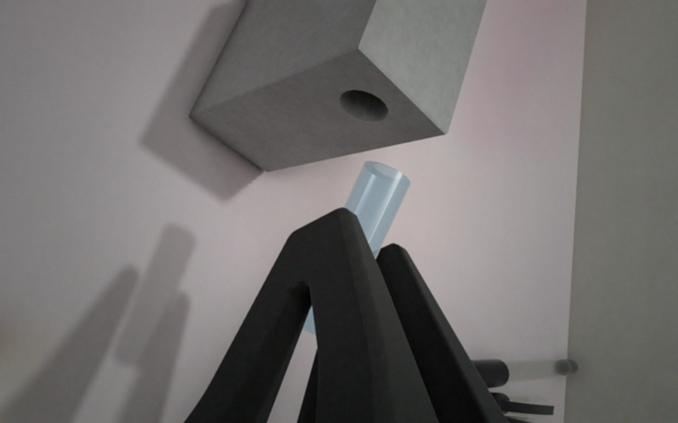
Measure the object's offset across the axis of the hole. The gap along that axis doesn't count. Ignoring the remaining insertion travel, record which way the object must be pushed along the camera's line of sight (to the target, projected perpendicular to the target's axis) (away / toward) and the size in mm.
Away, 2.4 mm
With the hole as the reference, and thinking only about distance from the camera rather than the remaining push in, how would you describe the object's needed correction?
Further from the camera
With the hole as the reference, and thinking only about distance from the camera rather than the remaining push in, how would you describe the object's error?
Closer to the camera than the target
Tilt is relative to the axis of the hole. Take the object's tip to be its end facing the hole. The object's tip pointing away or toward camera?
toward
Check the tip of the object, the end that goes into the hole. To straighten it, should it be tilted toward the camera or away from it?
Away from it
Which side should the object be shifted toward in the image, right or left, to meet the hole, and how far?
Left, 8.9 mm
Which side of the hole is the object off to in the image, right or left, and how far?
Right, 8.9 mm
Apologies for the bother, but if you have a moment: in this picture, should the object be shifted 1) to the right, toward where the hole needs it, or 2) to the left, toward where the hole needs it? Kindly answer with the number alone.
2
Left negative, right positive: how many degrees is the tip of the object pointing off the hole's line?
5.7°
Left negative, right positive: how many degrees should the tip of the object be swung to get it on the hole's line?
-5.7°
